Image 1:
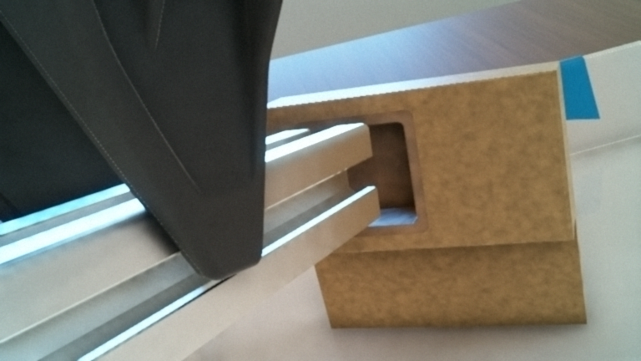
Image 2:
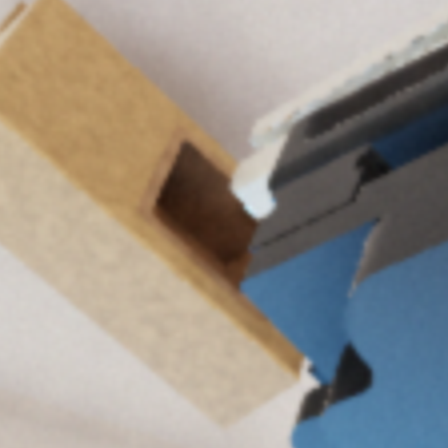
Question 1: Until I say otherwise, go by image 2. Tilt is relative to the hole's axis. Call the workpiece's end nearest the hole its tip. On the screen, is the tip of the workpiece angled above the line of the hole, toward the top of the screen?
Yes
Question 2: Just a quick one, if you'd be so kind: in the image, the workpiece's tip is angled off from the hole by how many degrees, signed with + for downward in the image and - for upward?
-6.0°
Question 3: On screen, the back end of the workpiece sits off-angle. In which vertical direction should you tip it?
Up
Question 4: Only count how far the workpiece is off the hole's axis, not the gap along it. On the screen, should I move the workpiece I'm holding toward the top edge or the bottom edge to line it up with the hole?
top
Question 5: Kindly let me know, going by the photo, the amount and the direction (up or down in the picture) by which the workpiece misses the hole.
Down, 3.2 mm
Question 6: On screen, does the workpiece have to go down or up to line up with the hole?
Up
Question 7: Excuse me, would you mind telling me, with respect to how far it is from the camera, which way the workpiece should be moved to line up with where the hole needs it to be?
Farther from the camera
